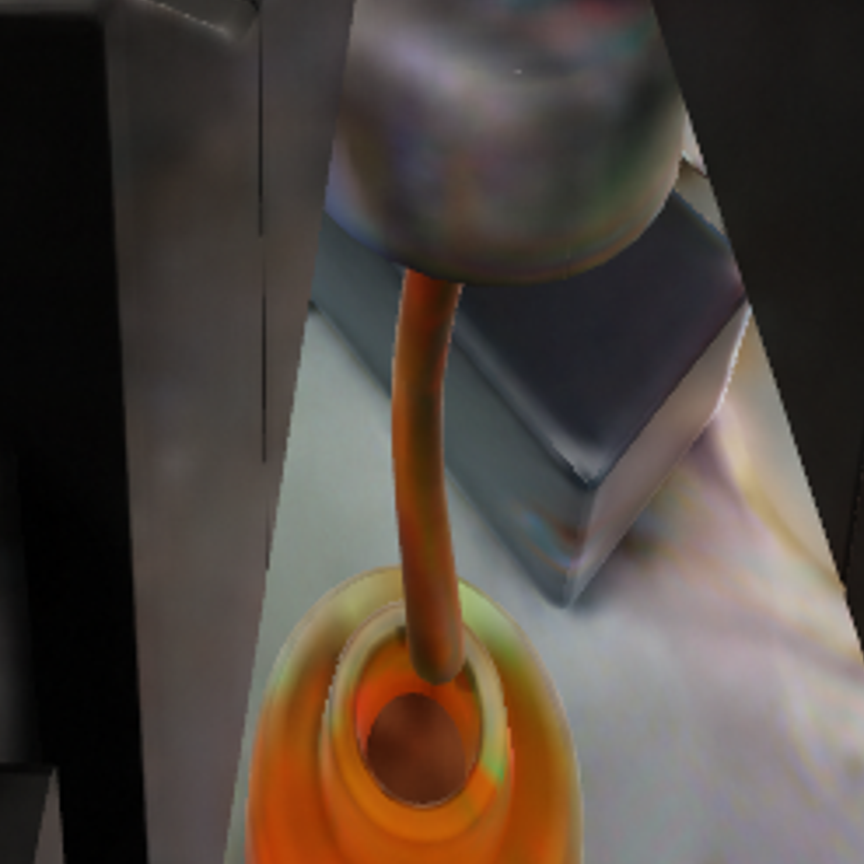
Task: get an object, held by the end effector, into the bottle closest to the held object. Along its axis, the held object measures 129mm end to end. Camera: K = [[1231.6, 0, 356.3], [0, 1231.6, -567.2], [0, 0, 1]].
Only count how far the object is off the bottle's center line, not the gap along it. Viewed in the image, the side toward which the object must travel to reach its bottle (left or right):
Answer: Left

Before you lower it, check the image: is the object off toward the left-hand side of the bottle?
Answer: No

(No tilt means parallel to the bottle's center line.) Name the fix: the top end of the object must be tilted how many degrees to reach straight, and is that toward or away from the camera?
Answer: 8.1 degrees toward the camera

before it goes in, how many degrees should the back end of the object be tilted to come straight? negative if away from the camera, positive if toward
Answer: +8.1°

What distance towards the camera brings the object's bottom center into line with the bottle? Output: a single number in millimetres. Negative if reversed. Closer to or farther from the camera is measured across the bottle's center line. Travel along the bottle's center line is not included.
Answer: 5.0

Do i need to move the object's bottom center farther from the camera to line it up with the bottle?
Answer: No

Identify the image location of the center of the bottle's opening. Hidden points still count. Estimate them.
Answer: [418, 712]

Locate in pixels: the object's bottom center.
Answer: [436, 652]

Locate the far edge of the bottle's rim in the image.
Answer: [423, 628]

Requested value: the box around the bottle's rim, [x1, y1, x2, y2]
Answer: [355, 630, 481, 803]

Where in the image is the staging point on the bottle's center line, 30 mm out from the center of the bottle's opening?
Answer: [424, 598]

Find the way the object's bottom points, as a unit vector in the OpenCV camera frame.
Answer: [-0.01, 0.94, 0.34]

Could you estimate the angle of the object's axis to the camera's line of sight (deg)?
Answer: 25.7°

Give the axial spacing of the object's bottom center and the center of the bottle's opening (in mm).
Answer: 1.2 mm

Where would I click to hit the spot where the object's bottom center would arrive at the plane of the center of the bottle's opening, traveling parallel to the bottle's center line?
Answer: [436, 657]

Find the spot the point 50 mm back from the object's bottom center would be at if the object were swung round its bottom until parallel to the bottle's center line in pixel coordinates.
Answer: [450, 441]

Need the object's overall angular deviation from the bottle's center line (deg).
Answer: 8.1°
